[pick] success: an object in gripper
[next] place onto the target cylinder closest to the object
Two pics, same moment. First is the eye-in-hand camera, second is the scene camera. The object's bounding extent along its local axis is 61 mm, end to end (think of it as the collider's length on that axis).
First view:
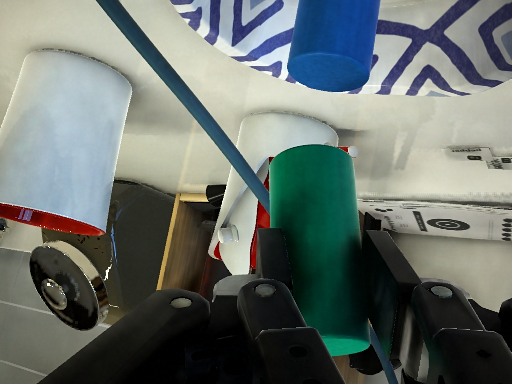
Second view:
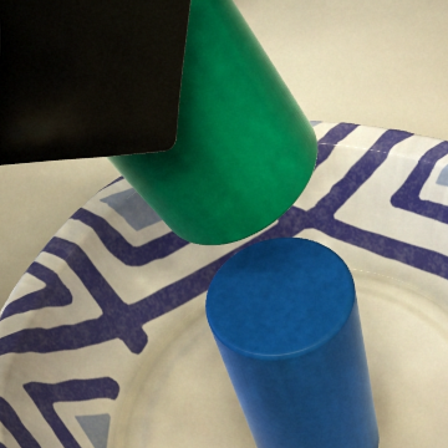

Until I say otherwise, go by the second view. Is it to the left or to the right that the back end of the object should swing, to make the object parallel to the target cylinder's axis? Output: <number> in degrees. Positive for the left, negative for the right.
-17
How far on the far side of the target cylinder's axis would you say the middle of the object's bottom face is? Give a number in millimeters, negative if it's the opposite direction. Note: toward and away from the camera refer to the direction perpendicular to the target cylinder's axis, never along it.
-1
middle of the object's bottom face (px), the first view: (311, 164)
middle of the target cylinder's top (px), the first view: (327, 75)
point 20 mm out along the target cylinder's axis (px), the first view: (318, 128)
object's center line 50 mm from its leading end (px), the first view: (319, 311)
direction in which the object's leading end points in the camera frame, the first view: [-0.01, -0.90, 0.45]
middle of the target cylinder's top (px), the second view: (278, 292)
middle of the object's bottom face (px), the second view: (240, 176)
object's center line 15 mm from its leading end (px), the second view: (194, 115)
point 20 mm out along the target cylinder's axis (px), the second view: (260, 224)
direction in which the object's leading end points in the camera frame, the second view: [0.46, 0.55, 0.69]
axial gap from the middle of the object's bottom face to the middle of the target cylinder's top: 34 mm
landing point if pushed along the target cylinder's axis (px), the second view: (273, 299)
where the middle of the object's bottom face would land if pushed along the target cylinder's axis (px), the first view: (326, 72)
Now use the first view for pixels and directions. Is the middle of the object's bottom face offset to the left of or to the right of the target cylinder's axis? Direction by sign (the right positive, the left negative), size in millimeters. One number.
0
